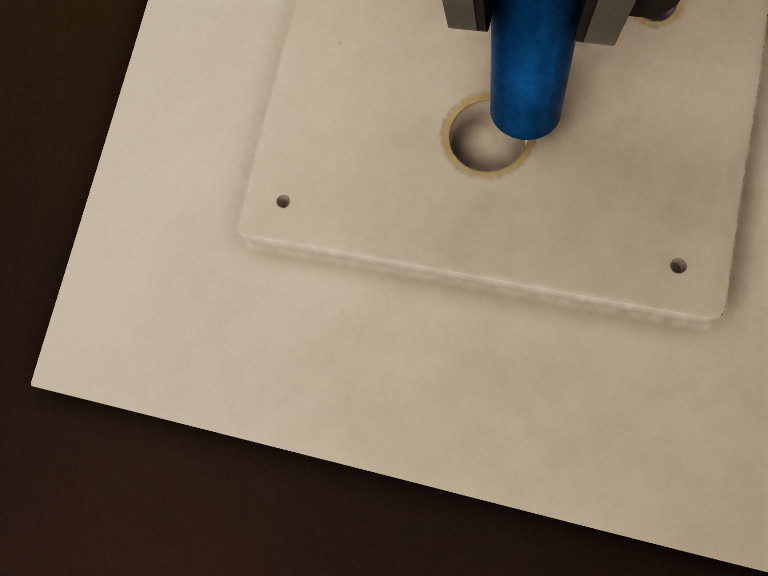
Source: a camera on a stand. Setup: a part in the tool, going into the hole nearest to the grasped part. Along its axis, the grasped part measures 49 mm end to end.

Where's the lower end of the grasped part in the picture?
[525, 111]
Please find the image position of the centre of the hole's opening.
[488, 134]
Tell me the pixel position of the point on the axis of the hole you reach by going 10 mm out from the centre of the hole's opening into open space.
[488, 114]
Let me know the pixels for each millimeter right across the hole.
4.4
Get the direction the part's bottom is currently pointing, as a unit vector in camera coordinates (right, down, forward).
[0.15, 0.31, 0.94]
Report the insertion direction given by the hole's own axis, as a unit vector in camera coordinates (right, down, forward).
[0.16, 0.19, 0.97]
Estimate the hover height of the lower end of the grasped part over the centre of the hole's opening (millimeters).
2.7 mm
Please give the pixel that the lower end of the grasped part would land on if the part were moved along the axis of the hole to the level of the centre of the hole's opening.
[524, 117]
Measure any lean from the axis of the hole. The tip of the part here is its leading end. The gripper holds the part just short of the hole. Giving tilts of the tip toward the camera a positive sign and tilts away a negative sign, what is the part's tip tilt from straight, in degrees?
+7°
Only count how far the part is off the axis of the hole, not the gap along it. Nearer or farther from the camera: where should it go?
nearer
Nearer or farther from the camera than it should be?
farther
